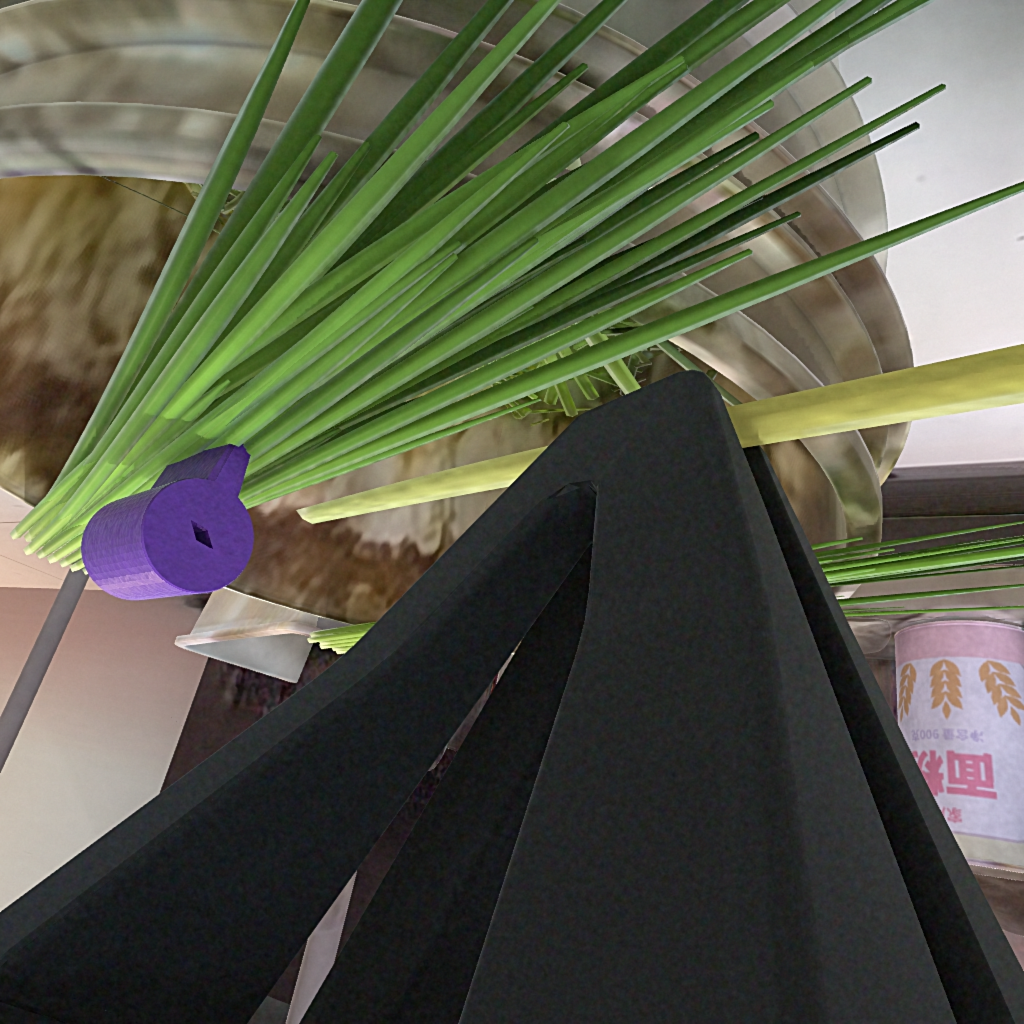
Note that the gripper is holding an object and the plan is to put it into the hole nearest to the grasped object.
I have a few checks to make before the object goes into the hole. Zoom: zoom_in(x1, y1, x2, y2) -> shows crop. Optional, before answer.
zoom_in(110, 370, 460, 720)
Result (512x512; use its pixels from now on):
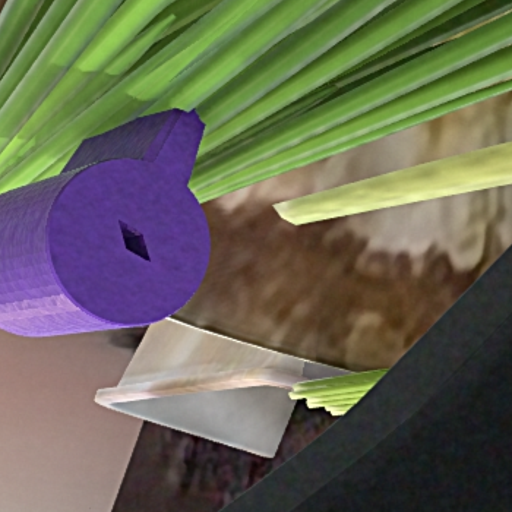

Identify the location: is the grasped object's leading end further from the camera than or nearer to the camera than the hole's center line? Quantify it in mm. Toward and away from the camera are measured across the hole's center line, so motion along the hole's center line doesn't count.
further, 3 mm

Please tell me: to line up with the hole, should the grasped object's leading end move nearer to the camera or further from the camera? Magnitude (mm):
nearer, 3 mm

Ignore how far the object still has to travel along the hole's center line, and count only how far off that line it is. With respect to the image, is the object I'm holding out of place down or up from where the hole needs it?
down

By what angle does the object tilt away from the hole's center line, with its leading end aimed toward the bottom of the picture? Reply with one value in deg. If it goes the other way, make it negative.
-1

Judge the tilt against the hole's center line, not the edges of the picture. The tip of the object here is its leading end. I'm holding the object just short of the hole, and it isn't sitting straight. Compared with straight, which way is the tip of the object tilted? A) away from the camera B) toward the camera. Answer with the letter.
A

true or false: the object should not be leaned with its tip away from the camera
true

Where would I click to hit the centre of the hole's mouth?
[134, 240]

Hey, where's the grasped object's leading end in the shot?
[281, 215]

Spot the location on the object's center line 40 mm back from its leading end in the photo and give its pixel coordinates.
[443, 186]

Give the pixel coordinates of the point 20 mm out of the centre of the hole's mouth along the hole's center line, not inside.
[207, 225]

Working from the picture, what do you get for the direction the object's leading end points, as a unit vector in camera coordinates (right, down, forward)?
[-0.63, 0.08, 0.77]

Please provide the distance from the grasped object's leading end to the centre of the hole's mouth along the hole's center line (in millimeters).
32 mm

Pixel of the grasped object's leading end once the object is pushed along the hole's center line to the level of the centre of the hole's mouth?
[154, 241]

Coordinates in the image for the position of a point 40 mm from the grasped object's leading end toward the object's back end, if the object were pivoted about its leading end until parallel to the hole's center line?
[501, 169]

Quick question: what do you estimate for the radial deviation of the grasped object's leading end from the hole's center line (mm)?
3 mm
